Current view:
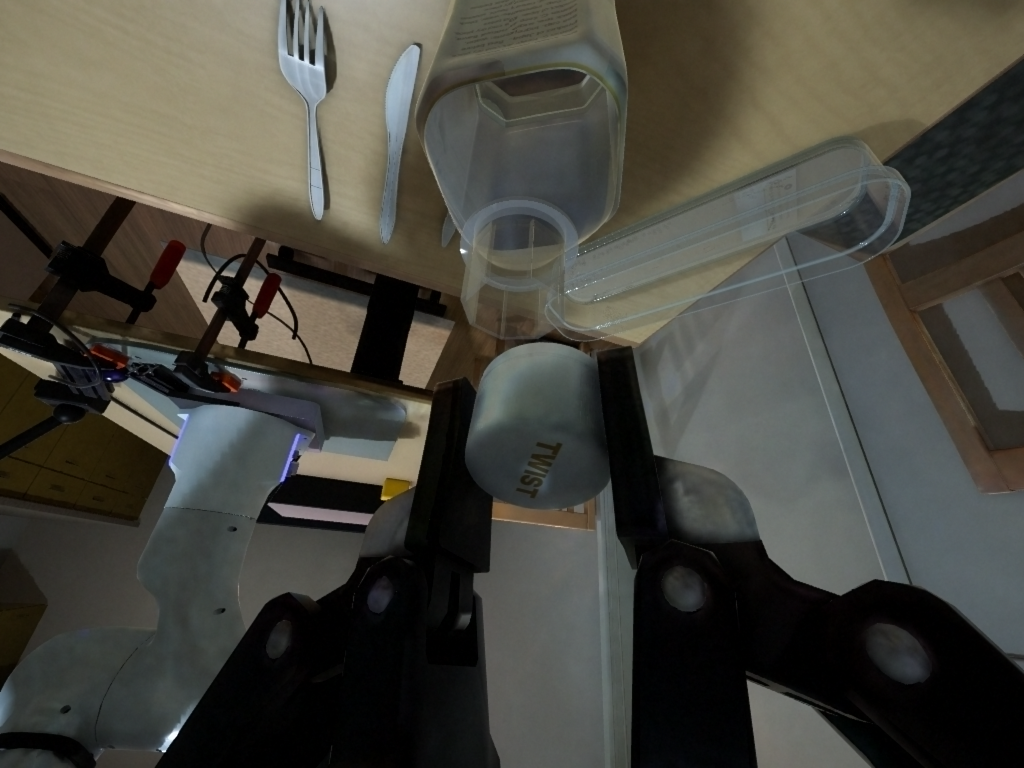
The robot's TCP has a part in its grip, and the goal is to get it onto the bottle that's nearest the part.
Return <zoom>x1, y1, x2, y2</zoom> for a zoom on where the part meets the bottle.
<zoom>420, 240, 750, 570</zoom>
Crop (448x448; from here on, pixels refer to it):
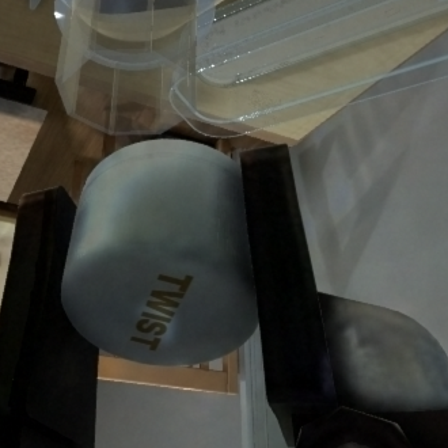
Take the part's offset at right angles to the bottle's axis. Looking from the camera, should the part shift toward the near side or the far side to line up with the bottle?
Near side
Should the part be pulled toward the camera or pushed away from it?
pulled
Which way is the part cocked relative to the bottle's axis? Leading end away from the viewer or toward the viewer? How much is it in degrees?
away, 23 degrees
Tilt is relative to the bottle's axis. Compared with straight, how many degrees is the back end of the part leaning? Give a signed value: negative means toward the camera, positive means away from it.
-23°
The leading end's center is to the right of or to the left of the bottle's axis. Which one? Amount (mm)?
right, 8.3 mm
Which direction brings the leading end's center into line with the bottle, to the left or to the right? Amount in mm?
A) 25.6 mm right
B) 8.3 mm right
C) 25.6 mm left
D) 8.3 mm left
D
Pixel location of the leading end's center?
(167, 213)
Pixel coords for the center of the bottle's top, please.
(127, 97)
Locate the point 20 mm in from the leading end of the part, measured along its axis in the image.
(158, 304)
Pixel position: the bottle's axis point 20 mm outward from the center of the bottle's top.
(119, 195)
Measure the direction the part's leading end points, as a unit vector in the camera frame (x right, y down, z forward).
[0.13, -0.64, 0.75]
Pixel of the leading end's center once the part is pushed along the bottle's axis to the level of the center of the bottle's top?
(170, 120)
